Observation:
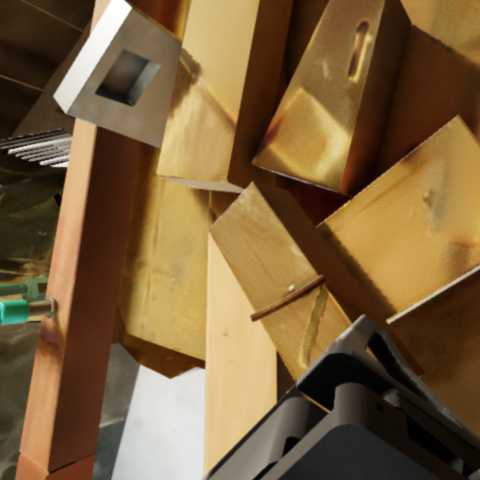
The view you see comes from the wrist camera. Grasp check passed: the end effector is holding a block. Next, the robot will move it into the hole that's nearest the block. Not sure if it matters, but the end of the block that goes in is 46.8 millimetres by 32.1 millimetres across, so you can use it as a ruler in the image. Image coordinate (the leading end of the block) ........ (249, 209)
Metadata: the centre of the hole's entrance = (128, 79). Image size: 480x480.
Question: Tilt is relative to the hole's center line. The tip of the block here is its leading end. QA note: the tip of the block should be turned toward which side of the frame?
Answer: Left
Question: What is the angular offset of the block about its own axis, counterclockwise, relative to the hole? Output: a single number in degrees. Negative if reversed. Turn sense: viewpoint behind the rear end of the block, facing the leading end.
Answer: 0.4
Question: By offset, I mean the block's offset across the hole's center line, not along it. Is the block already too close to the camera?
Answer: Yes
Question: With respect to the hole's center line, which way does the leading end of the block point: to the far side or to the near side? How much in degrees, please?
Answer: 1.8° to the far side
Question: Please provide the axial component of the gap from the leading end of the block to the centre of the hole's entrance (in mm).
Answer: 182.1
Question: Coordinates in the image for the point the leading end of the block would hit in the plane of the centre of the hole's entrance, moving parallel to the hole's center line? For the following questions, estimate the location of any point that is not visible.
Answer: (123, 68)
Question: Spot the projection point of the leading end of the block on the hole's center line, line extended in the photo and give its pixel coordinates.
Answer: (251, 217)
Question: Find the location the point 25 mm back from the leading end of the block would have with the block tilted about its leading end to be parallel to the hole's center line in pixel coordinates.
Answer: (272, 234)
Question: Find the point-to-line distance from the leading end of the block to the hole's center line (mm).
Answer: 10.2
